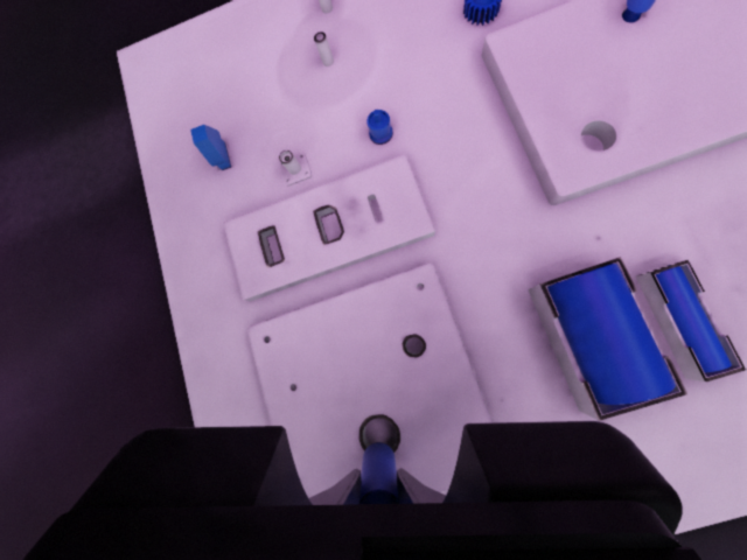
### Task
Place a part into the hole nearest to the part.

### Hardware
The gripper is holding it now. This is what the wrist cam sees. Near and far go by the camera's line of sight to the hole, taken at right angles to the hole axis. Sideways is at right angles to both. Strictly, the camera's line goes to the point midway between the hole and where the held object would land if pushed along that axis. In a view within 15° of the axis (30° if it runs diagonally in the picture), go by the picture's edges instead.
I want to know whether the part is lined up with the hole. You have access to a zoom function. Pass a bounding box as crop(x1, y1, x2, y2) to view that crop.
crop(310, 410, 450, 550)
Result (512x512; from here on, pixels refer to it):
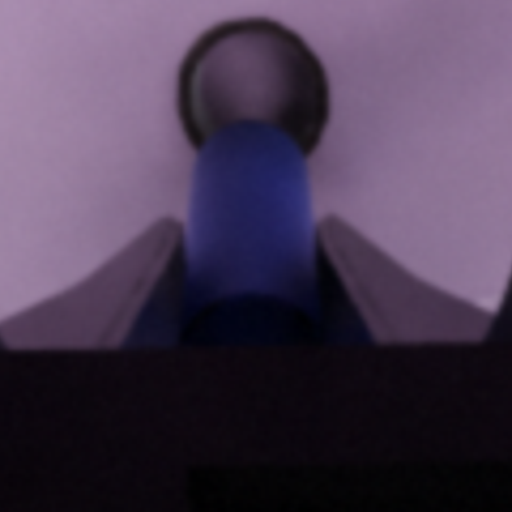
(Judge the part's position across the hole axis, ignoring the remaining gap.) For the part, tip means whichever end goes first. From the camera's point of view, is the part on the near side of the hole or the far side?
The far side.
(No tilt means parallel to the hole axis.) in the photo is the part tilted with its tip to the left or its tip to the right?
left
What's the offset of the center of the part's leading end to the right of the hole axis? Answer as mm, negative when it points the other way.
4
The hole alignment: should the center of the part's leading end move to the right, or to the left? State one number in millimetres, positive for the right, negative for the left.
-4
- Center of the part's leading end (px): (249, 179)
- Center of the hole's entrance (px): (253, 98)
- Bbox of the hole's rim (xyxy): [190, 33, 315, 165]
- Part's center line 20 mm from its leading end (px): (250, 246)
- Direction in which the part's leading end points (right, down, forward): [0.01, 0.10, 0.99]
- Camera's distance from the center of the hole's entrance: 19.7 cm
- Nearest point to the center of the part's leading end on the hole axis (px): (248, 108)
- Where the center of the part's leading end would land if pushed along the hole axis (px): (254, 167)
